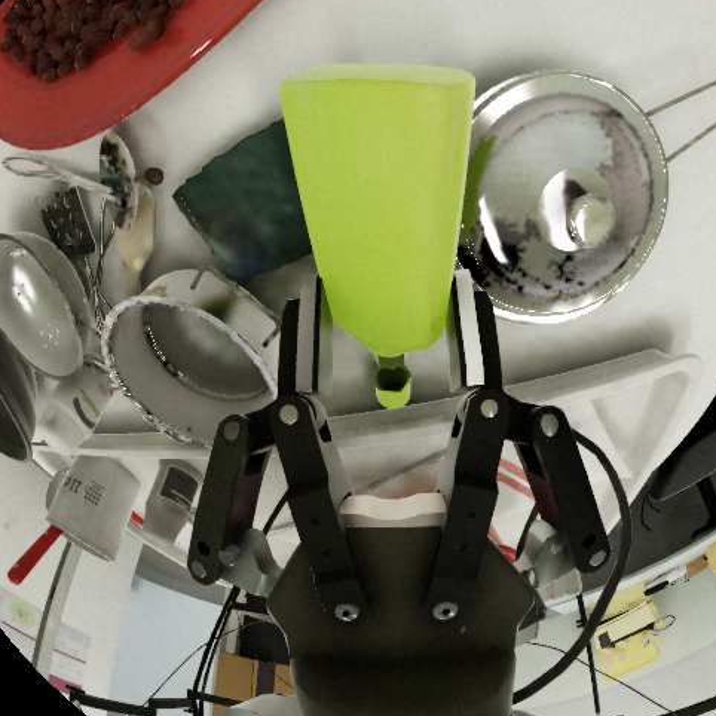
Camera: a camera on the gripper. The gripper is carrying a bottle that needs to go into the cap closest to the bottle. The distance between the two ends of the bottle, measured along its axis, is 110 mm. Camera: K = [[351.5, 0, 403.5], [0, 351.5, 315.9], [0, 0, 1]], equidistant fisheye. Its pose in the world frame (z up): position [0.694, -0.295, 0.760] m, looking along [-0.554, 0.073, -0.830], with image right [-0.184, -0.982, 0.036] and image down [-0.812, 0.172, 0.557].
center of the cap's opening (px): [391, 377]
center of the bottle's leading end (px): [390, 355]
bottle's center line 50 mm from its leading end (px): [384, 270]
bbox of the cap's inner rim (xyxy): [376, 365, 407, 391]
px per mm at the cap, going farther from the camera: 1.6
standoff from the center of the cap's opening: 29.9 mm
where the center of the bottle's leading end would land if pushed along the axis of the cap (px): [394, 392]
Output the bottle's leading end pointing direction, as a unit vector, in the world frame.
[-0.94, 0.16, -0.31]
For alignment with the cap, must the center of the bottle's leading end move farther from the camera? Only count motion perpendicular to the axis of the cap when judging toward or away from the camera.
yes
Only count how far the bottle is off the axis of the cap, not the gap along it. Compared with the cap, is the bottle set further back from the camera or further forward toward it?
Further forward
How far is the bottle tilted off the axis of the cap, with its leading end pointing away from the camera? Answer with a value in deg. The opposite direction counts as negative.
6.1
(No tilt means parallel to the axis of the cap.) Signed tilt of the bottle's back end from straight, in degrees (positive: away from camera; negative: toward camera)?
-6.1°
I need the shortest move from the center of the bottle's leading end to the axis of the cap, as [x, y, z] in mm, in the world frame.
[1.9, 0.7, -8.4]
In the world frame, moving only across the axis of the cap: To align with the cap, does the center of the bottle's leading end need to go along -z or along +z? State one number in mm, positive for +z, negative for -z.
-8.4
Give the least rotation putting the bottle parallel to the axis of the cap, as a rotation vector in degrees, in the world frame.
[1, 6, 1]
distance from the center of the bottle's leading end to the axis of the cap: 8.7 mm
